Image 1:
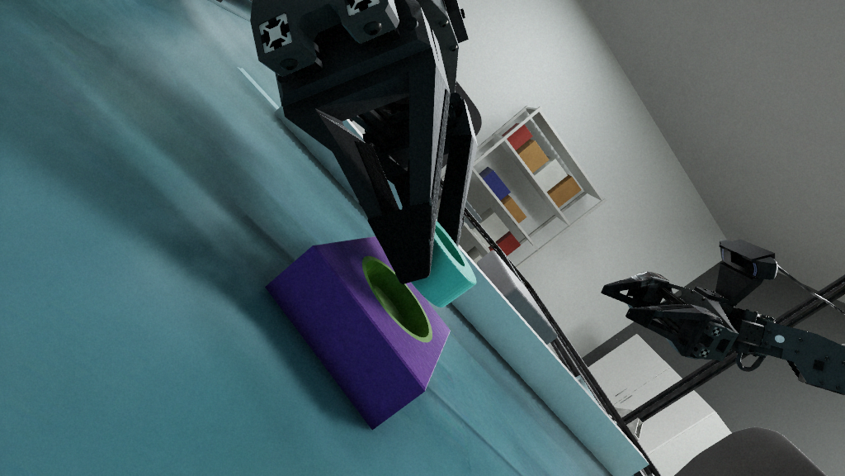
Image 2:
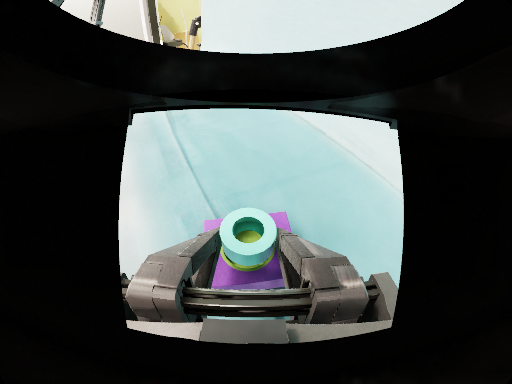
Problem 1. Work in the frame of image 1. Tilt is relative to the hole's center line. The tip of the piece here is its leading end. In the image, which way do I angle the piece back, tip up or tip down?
Tip down
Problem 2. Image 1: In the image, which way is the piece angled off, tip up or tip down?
Tip up
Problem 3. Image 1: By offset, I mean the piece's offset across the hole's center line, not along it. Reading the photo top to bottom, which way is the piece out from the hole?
Toward the top
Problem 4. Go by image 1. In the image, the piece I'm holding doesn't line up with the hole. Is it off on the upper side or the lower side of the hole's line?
upper
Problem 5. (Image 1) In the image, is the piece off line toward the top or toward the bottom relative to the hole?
Toward the top
